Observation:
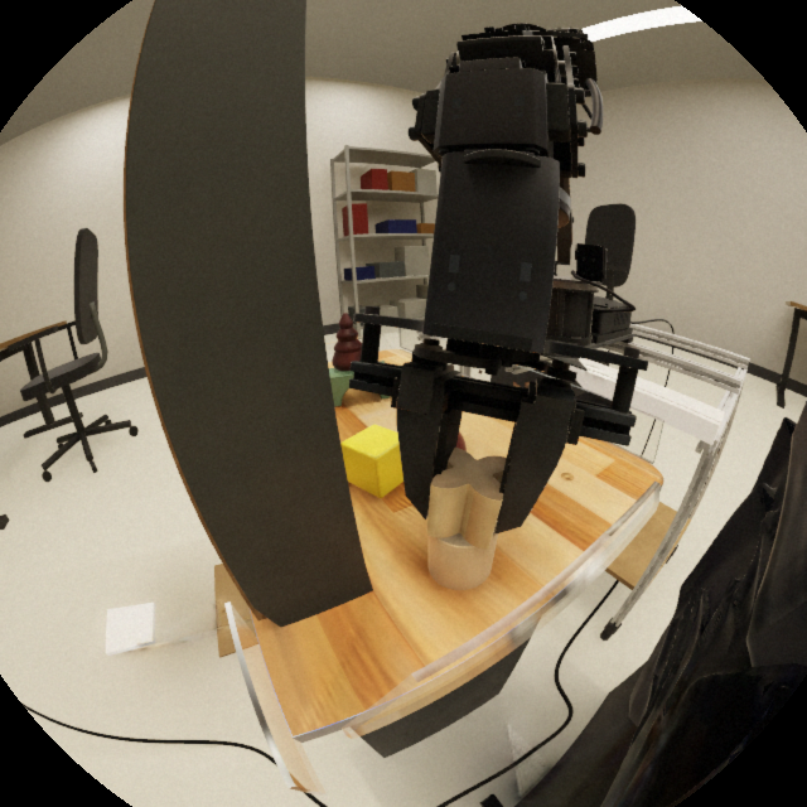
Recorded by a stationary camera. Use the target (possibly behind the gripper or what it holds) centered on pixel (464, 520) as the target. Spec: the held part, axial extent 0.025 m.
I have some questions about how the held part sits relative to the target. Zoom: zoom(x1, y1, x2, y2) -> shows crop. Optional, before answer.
zoom(390, 460, 540, 610)
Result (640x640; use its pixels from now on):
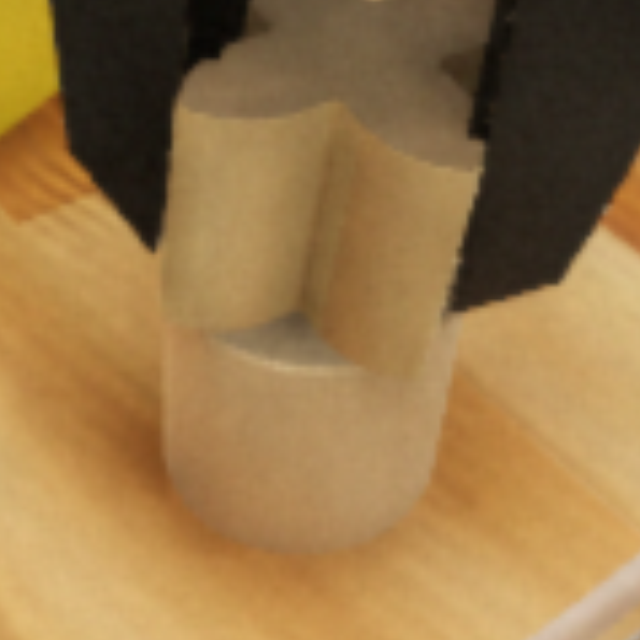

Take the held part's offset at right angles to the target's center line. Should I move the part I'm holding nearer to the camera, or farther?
I should move it farther.

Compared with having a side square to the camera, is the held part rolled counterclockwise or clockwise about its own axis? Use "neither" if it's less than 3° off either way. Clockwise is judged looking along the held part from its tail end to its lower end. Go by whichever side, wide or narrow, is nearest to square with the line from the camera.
clockwise

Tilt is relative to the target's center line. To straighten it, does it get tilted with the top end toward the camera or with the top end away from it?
Top away

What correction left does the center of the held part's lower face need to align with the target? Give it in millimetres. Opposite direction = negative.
0

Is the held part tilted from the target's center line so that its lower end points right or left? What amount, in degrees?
left, 4°

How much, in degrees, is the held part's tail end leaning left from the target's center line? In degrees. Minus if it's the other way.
-4

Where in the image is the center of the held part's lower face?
(315, 257)

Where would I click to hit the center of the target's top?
(317, 257)

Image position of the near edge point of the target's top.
(307, 371)

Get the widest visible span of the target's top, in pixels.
305 px

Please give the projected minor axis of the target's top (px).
210 px

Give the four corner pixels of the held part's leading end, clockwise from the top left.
(223, 145), (460, 197), (421, 385), (150, 320)

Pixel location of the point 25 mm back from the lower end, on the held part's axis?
(353, 49)

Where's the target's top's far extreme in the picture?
(324, 159)

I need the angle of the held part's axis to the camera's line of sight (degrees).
43°

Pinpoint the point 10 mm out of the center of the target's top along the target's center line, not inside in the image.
(323, 178)

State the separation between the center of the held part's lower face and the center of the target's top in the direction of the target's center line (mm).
2 mm

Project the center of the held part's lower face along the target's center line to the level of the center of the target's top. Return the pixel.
(314, 271)

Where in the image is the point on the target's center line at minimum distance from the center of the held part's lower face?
(318, 243)
